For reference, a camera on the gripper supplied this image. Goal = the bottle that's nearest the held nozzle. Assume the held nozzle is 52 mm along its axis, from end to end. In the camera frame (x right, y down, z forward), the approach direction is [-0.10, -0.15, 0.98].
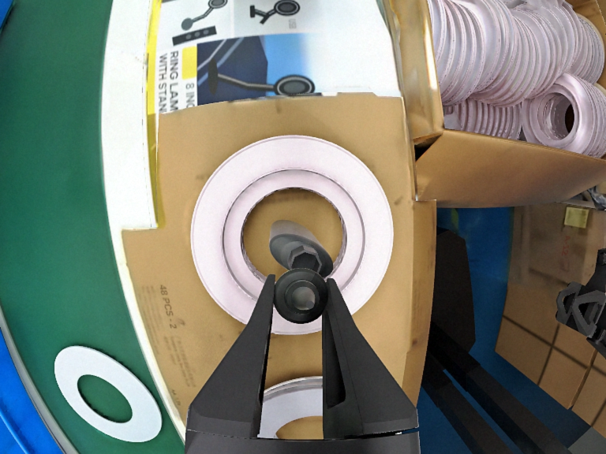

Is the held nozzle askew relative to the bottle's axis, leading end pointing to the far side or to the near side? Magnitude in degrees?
18 degrees to the far side
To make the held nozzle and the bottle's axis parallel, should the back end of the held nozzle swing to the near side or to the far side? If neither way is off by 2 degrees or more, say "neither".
Far side
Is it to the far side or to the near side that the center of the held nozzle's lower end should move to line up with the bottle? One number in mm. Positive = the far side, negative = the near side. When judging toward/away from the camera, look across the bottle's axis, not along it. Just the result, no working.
-1.4
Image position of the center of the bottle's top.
(305, 265)
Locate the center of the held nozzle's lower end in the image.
(299, 294)
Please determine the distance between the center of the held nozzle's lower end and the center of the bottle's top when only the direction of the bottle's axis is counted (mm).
37.5
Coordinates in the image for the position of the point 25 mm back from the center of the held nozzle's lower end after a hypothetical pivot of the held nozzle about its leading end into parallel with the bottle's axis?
(304, 316)
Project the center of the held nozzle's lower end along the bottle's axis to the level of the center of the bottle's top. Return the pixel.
(293, 271)
